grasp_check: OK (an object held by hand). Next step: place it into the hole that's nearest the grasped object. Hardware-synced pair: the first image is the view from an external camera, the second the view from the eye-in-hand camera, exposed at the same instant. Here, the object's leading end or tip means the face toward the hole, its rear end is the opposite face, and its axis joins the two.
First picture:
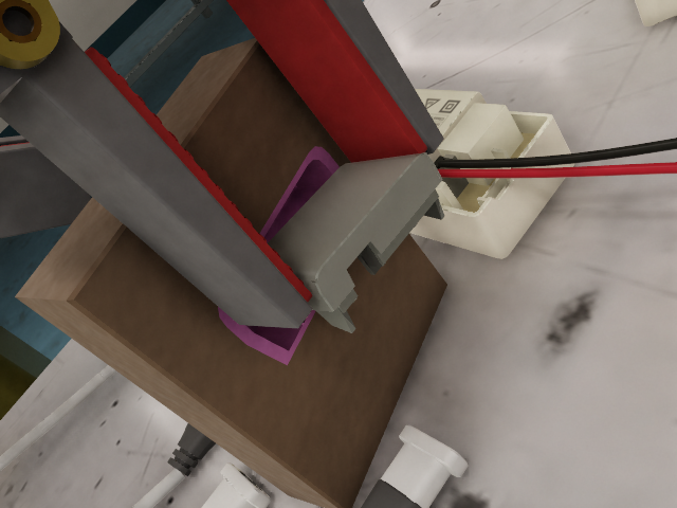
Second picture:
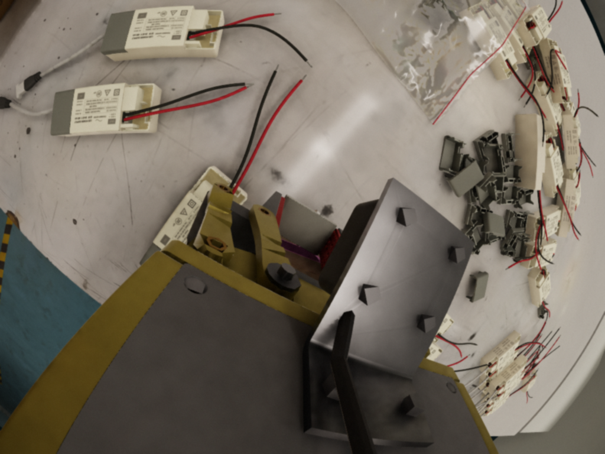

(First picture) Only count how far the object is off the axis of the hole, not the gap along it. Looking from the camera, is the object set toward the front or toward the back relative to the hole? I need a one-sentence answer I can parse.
It is set toward the front.
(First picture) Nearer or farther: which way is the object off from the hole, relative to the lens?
Nearer
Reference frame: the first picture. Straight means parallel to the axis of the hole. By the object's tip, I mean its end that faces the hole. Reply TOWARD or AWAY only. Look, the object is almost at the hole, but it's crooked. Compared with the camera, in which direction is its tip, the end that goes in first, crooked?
AWAY
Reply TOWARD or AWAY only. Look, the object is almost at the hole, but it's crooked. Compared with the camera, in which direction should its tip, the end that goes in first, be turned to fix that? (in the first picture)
TOWARD
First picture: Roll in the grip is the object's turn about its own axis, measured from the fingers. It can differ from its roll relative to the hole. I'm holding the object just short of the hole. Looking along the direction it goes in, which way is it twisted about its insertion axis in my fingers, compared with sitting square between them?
Clockwise
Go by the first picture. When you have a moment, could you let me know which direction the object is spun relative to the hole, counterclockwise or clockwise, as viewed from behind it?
Clockwise
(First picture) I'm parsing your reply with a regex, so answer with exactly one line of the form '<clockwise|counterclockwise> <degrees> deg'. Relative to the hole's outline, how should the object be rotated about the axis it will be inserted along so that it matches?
counterclockwise 10 deg
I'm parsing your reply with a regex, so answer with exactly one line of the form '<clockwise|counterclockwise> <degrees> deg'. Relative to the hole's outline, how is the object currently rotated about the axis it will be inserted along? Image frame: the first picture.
clockwise 10 deg
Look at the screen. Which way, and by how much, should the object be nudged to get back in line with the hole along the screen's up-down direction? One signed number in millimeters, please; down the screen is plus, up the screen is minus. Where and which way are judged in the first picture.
+3 mm
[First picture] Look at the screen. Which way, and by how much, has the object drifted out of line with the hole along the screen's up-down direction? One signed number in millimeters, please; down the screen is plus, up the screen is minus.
-3 mm
